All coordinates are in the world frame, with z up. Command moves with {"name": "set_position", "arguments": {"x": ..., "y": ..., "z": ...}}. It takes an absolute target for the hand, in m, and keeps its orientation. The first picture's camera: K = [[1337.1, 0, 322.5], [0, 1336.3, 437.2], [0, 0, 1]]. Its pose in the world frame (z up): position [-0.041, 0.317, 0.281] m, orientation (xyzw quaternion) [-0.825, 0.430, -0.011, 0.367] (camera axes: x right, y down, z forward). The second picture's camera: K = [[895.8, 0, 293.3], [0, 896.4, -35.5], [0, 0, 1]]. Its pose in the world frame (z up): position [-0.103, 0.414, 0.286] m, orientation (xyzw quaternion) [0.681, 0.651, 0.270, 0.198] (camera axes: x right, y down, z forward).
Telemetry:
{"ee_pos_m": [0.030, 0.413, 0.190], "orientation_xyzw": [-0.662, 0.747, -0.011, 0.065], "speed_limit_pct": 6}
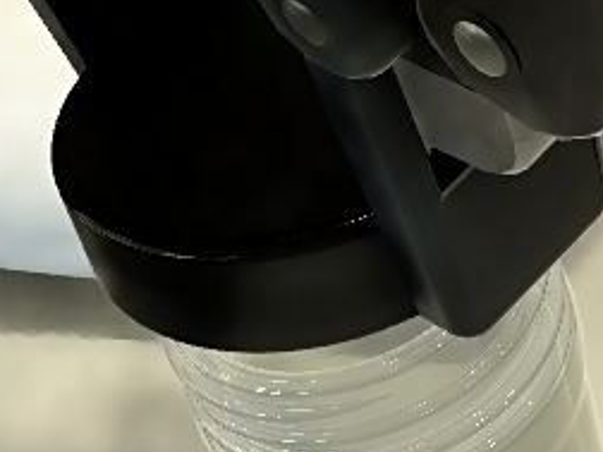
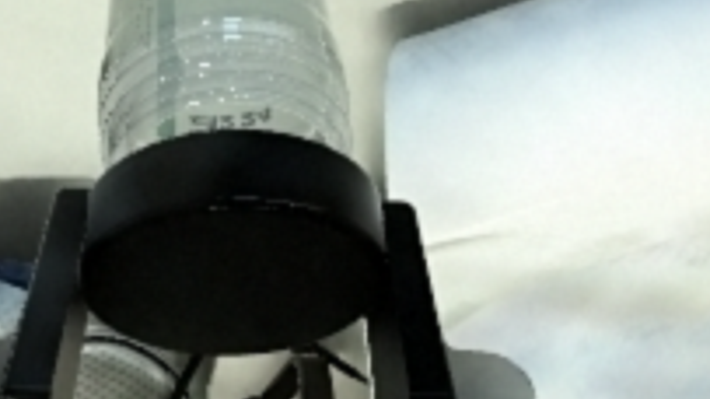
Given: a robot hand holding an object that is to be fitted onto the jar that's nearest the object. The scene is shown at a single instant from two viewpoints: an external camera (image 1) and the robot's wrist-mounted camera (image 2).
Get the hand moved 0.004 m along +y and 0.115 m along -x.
{"name": "set_position", "arguments": {"x": -0.085, "y": 0.417, "z": 0.190}}

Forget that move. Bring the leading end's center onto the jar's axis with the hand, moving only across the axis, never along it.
{"name": "set_position", "arguments": {"x": 0.030, "y": 0.413, "z": 0.190}}
